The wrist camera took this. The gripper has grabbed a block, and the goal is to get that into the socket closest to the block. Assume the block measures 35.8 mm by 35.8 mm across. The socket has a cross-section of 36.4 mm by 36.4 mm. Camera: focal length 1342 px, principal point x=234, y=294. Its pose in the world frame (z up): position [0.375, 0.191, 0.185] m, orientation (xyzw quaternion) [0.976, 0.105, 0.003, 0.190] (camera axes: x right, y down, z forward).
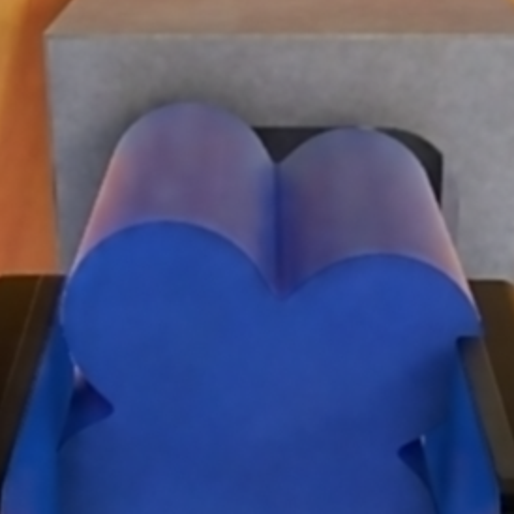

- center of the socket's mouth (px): x=298, y=278
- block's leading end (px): x=257, y=267
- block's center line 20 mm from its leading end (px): x=257, y=340
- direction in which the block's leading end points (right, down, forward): [0.02, -0.38, 0.92]
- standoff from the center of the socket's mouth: 4.6 mm
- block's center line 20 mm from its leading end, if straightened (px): x=254, y=339
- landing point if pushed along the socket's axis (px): x=258, y=253
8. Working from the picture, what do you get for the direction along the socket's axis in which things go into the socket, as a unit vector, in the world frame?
[0.00, 0.00, -1.00]
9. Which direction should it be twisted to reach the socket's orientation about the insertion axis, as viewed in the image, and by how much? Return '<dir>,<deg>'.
counterclockwise,9
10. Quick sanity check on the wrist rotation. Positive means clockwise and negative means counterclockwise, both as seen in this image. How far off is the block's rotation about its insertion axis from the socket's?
9°
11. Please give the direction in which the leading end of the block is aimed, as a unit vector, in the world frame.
[-0.02, 0.01, -1.00]
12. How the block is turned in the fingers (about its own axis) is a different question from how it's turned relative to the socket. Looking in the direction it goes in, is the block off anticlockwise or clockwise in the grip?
clockwise
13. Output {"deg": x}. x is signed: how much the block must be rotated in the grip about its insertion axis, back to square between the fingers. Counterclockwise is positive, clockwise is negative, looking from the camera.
{"deg": 9}
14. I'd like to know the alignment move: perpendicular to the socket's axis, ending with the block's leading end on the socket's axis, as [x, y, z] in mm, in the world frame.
[5.2, -2.0, 0.0]
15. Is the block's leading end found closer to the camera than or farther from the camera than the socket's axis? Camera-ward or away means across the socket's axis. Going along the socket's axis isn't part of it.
closer
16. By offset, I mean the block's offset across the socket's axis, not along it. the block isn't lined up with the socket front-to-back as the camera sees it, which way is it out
forward, toward the camera
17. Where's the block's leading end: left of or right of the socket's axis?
left
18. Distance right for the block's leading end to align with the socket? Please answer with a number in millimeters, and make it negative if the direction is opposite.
4.7
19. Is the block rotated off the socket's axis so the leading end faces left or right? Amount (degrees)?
1 deg left
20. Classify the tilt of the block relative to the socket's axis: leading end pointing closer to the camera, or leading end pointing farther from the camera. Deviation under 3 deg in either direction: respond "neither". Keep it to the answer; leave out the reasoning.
neither
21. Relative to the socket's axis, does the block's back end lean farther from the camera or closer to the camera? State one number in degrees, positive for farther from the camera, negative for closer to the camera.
1
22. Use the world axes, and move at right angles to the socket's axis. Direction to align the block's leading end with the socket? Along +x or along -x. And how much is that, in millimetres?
5.2 mm +x
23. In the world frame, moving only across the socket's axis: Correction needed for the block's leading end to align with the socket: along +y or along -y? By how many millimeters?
2.0 mm -y
